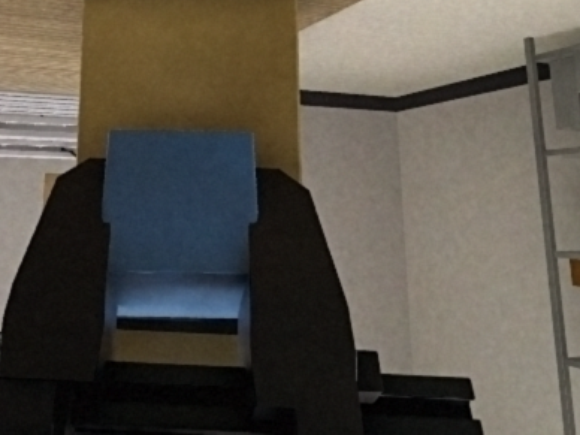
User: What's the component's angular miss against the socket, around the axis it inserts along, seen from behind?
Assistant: 2 degrees counterclockwise
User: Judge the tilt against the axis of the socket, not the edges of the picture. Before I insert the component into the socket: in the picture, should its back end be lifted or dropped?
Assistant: Dropped
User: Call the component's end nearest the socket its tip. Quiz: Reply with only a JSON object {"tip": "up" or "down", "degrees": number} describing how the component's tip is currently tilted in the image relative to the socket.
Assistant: {"tip": "down", "degrees": 23}
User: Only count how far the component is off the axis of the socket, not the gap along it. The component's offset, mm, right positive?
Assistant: 3.7 mm
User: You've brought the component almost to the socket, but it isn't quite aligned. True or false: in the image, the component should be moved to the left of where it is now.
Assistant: True
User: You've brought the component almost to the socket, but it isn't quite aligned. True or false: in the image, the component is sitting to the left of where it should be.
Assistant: False
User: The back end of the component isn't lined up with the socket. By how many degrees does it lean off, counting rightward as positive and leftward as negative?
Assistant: +9°
